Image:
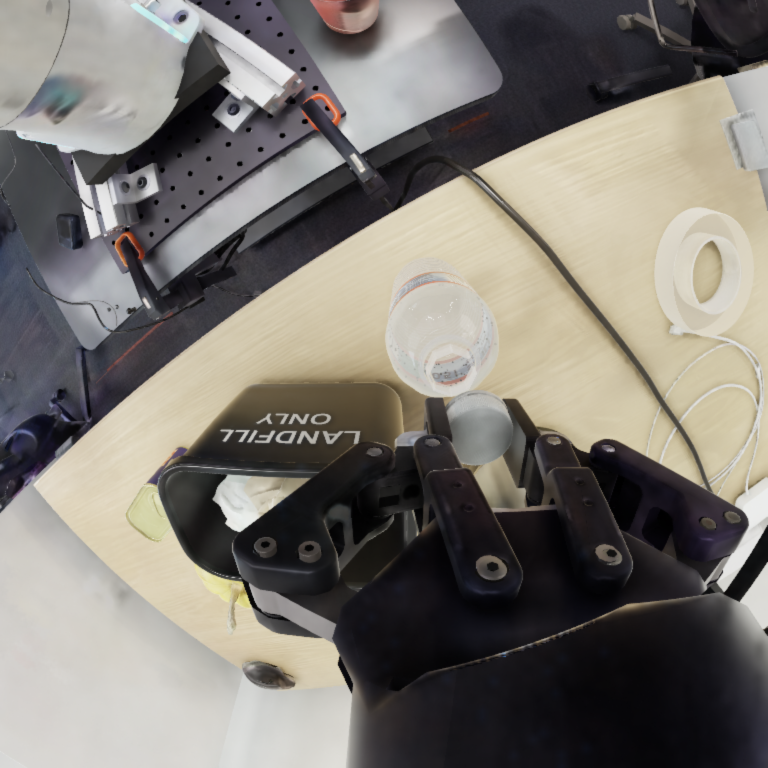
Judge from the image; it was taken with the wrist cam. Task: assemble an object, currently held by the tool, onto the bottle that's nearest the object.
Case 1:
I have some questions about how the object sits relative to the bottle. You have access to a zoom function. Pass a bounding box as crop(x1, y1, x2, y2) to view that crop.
crop(400, 280, 560, 440)
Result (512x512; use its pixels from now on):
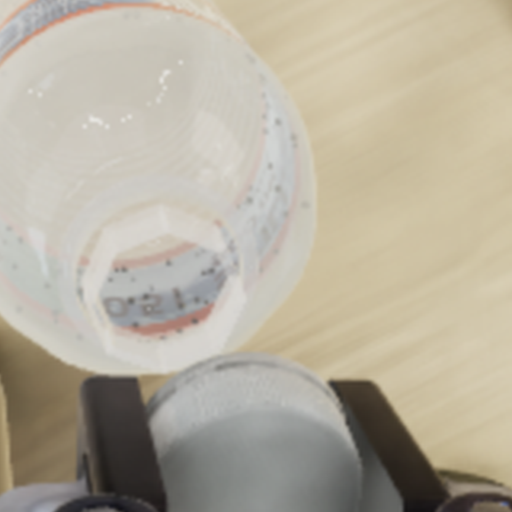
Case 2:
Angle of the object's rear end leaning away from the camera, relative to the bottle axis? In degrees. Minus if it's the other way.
0
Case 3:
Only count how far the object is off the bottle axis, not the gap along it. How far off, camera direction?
10 mm too far from the camera.
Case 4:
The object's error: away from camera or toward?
Away from the camera.
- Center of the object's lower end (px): (238, 453)
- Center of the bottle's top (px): (166, 301)
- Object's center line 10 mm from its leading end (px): (251, 494)
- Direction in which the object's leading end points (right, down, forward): [0.04, -0.42, 0.91]
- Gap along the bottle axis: 28 mm
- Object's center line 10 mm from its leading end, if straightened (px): (251, 495)
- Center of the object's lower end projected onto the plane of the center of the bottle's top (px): (208, 356)
